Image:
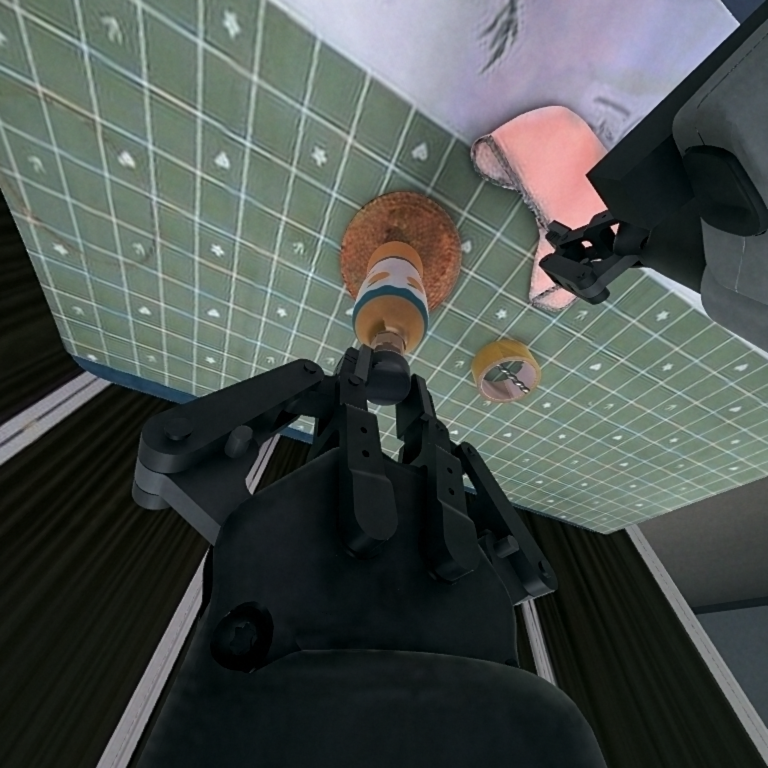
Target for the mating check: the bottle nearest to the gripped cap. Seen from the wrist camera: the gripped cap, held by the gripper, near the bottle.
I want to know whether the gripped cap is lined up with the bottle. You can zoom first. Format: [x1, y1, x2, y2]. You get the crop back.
[320, 300, 420, 400]
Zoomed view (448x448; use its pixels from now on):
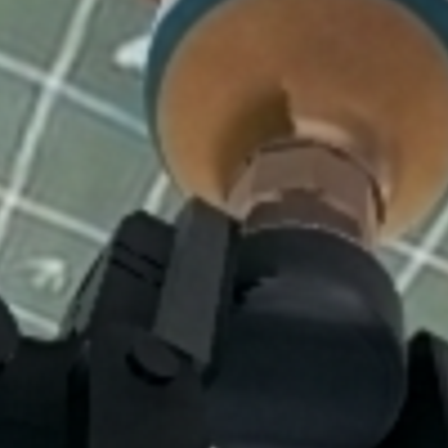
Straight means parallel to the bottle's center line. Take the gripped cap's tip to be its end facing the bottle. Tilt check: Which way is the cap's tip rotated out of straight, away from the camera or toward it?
The tip is rotated 4° away from the camera.
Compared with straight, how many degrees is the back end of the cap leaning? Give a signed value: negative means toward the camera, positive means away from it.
-4°
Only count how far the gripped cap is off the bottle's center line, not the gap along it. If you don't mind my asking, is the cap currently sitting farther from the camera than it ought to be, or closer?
closer
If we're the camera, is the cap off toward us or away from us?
toward us
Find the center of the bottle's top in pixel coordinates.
(299, 254)
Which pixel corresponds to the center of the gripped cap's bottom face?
(294, 313)
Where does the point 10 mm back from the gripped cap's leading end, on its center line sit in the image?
(290, 356)
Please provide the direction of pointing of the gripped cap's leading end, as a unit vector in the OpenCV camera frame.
[0.06, -0.59, 0.80]
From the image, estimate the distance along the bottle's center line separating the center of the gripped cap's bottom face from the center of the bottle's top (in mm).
21.2 mm
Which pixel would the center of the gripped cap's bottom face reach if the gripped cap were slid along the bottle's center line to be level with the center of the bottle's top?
(302, 228)
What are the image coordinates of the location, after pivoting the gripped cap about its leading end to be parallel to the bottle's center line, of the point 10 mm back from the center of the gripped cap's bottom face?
(290, 360)
